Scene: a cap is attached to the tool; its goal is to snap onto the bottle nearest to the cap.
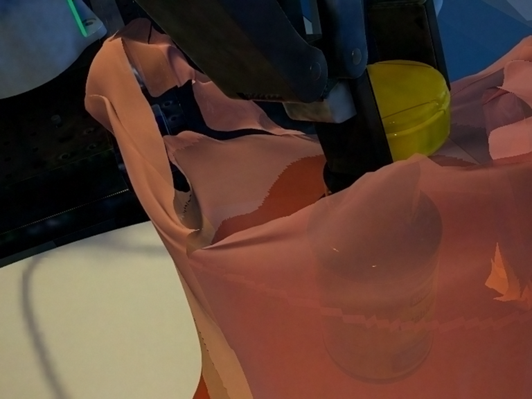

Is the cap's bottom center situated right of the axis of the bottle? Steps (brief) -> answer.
Bottom at x=390, y=131, bottle at x=371, y=170
Gap along the axis ≈ 4.7 mm
Pushed straight on, it lands at x=390, y=141
Its miss has a component of 20.3 px right
Scale that way ≈ 2.95 px/mm
Offset = 20.3 / 2.95 = 6.9 mm
Answer: Yes
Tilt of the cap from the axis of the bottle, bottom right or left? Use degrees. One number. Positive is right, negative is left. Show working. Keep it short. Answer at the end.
Bottom at x=390, y=131
10 mm back along its center line: x=387, y=107
If it were straight, that would be at x=390, y=108
The difference has a component of 3.3 px left
At about 3.04 px/mm, that's 3.3 / 3.04 = 1.1 mm
Its top leans asin(1.1 / 10) = 6° that way, so its bottom points right
Answer: 6
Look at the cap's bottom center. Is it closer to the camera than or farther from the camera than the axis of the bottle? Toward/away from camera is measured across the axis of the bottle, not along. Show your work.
Bottom at x=390, y=131, bottle at x=371, y=170
Gap along the axis ≈ 4.7 mm
Pushed straight on, it lands at x=390, y=141
Its miss has a component of 28.7 px farther from the camera
Scale that way ≈ 1.94 px/mm
Offset = 28.7 / 1.94 = 14.8 mm
Answer: Farther
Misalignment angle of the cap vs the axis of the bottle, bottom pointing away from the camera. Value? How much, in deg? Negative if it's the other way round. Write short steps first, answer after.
If it were straight, the cap would be seen about 50° from end-on
It's seen about 54° from end-on
Its top leans 54 - 50 = 4° farther from the camera, so its bottom points closer to the camera
Answer: -4
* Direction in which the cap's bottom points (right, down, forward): [0.25, 0.73, 0.63]
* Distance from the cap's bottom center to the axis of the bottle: 16.4 mm
